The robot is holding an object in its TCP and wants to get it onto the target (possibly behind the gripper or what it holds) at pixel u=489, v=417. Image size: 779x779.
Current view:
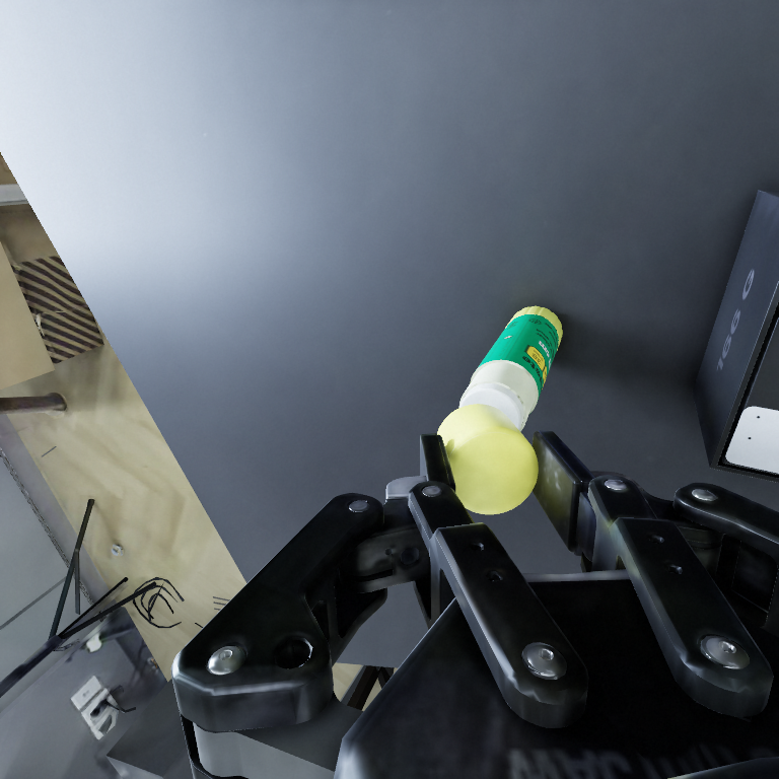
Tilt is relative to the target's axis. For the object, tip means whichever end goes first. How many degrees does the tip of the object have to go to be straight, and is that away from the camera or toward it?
21.0°, toward the camera

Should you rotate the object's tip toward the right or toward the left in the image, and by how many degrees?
Toward the right, 17.9°

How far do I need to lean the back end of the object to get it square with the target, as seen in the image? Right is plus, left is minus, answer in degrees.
-17.9°

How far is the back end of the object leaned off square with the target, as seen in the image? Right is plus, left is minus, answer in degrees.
17.9°

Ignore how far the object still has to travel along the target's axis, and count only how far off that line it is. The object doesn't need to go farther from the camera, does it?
No, it doesn't.

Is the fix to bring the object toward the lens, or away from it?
Toward the lens, 5.5 mm.
